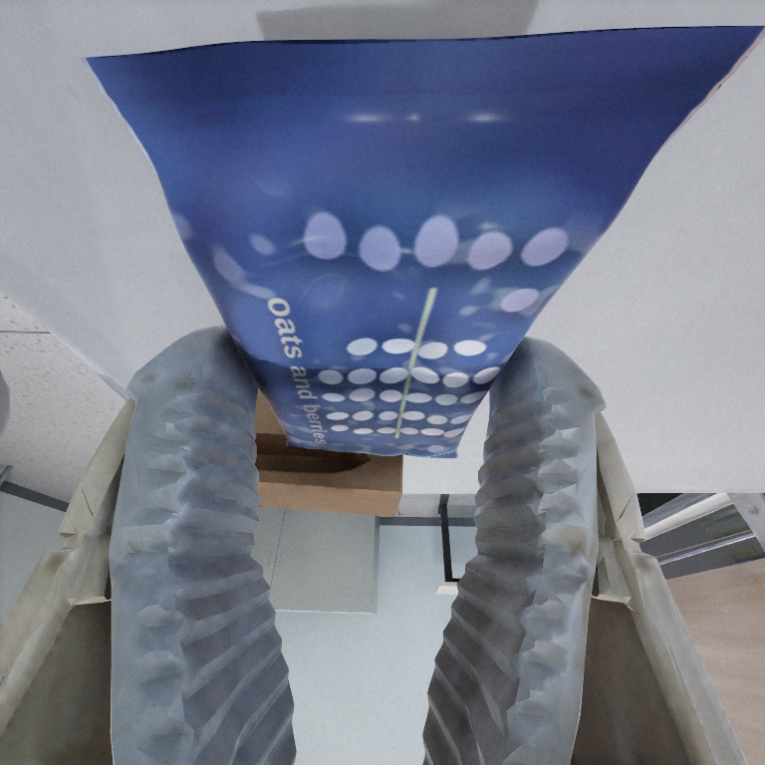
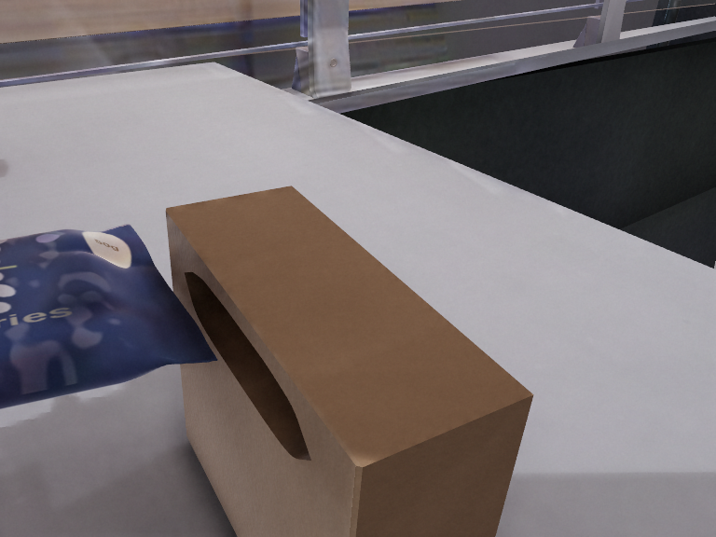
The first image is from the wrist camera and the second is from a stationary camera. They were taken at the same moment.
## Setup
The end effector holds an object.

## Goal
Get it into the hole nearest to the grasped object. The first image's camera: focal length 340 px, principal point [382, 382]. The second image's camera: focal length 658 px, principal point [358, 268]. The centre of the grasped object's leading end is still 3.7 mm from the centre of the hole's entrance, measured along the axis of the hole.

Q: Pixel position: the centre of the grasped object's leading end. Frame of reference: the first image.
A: [372, 452]

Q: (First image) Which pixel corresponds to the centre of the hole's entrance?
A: [286, 452]

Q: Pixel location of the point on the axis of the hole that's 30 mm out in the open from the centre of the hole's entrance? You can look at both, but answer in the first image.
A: [270, 415]

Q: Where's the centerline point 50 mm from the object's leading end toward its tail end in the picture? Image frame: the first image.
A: [375, 390]

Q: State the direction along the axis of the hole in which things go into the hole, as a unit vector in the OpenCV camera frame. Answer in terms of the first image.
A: [-0.05, 0.58, 0.81]

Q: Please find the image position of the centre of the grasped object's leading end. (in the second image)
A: [169, 282]

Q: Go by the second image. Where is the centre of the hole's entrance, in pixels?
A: [236, 352]

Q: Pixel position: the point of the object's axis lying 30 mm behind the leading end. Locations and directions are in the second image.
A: [37, 303]

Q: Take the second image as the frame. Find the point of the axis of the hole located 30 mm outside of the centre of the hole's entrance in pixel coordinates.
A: [88, 396]

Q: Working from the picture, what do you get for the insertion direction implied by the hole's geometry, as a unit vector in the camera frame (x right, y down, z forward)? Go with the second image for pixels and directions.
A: [0.85, -0.22, 0.47]

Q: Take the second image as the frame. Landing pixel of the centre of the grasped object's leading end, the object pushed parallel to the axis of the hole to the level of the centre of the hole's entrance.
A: [184, 278]

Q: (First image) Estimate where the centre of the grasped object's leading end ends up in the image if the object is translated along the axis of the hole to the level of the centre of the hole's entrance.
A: [371, 456]

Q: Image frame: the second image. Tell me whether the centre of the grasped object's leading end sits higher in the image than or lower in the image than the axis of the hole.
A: Higher

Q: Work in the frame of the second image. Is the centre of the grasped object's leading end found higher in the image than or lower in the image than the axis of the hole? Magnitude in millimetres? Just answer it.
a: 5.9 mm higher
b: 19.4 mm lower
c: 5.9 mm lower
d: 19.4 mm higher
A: d

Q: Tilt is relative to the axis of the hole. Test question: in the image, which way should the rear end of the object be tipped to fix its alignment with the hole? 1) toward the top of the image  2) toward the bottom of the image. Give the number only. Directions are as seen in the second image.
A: 2

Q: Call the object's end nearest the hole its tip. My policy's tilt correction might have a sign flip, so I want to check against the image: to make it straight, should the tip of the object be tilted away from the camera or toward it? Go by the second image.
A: The tip should be tilted toward the camera.

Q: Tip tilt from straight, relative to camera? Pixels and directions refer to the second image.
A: 3° away from the camera.

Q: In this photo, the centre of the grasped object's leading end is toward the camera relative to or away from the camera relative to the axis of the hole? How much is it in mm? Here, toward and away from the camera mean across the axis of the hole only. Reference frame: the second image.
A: Away, 28.2 mm

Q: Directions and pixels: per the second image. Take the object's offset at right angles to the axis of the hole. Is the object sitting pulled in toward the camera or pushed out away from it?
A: Pushed out away from the camera, 28.2 mm.
